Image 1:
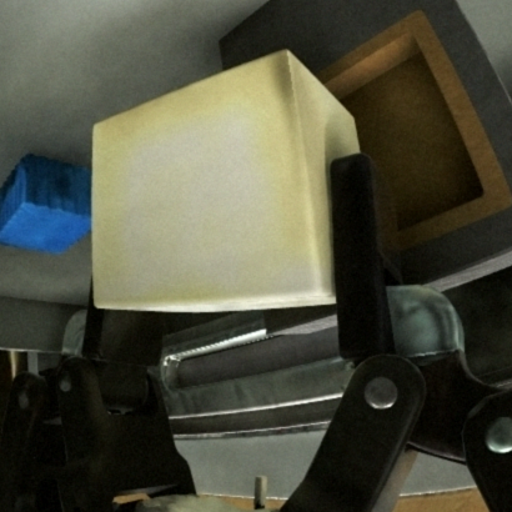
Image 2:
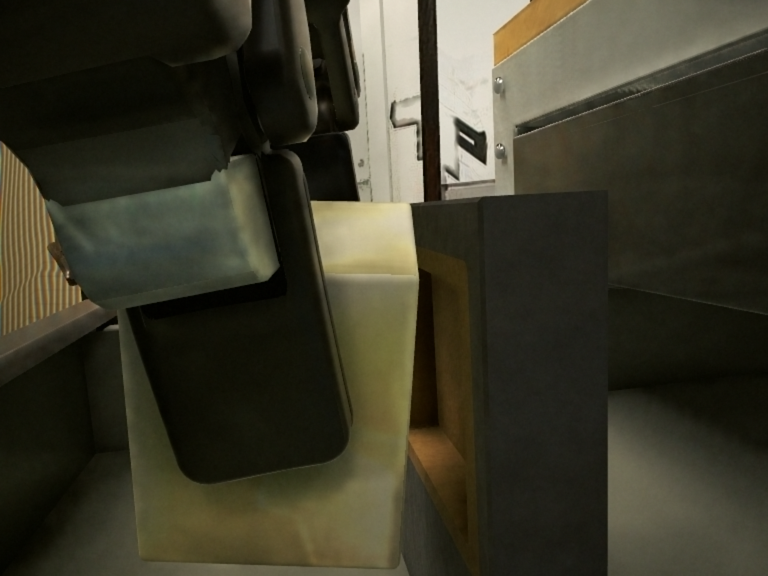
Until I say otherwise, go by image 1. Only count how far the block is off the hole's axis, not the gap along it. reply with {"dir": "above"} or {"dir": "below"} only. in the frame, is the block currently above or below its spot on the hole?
{"dir": "below"}
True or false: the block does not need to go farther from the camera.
True
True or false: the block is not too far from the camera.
False
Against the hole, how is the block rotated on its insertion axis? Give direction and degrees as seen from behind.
Clockwise 9.6°
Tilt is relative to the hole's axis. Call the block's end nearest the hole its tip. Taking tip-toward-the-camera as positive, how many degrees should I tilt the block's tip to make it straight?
12.6 degrees
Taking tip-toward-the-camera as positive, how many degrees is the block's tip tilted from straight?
-12.6 degrees
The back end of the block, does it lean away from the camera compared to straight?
No
